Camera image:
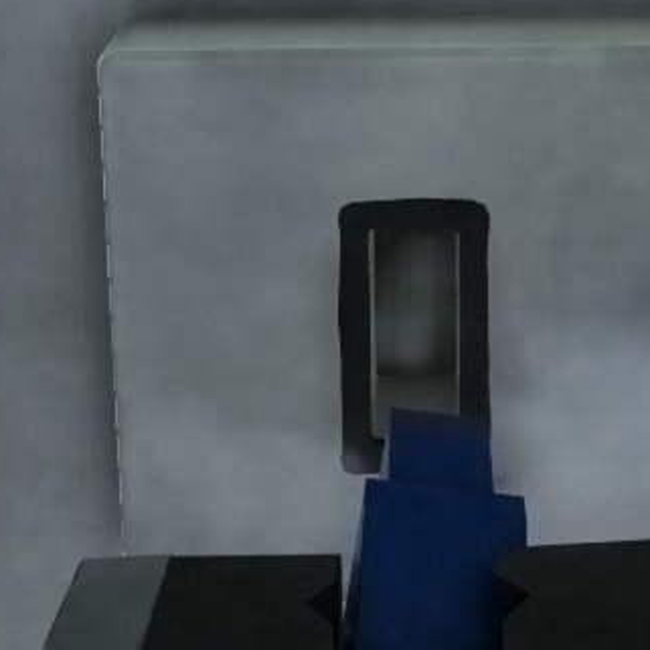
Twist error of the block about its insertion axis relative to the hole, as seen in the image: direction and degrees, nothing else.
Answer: clockwise 9°

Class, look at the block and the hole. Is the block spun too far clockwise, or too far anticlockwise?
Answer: clockwise

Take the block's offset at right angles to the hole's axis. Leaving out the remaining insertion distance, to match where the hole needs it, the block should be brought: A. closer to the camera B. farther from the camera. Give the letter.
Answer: A

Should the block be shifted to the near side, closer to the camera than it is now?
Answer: Yes
